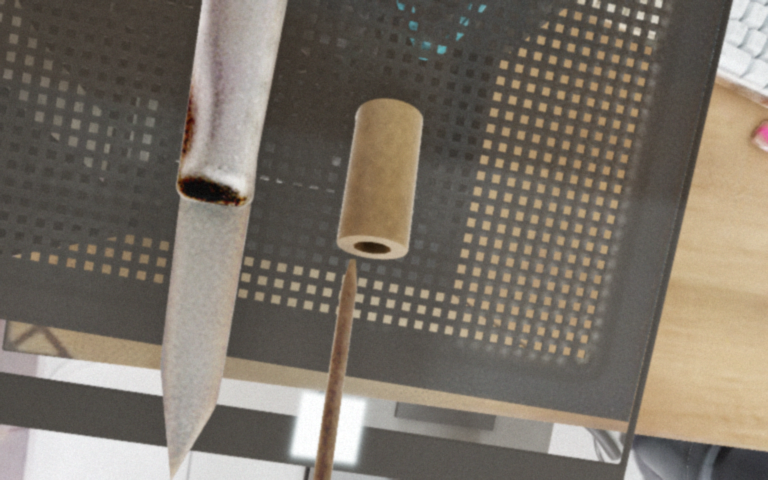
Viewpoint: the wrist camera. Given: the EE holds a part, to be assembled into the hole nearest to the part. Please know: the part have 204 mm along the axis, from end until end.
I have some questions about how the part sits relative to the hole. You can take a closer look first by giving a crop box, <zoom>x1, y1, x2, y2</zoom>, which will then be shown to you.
<zoom>280, 220, 410, 350</zoom>
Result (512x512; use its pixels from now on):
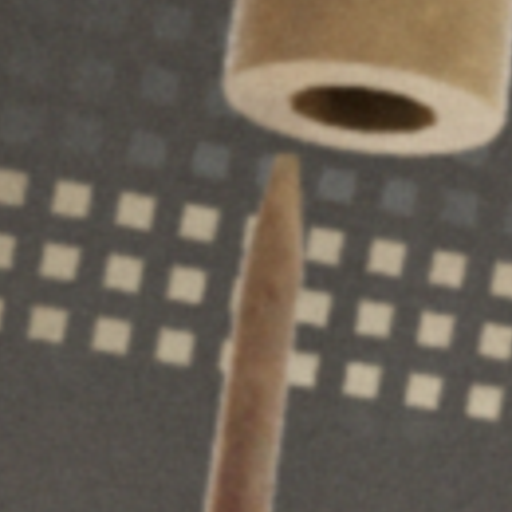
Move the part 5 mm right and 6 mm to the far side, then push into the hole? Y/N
No. That move goes the wrong way. Tilt the part's back end 7° to the far side, pivoting on its leading end. Shift the part 5 mm right and 6 mm to the near side. Then guide it straight in.
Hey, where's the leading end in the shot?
(287, 157)
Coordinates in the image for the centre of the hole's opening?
(362, 110)
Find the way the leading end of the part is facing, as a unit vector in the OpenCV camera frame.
[0.11, -0.89, 0.44]
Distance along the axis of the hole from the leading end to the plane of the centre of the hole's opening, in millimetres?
2 mm
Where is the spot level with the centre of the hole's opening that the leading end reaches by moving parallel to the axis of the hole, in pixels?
(292, 129)
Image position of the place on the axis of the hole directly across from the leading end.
(358, 140)
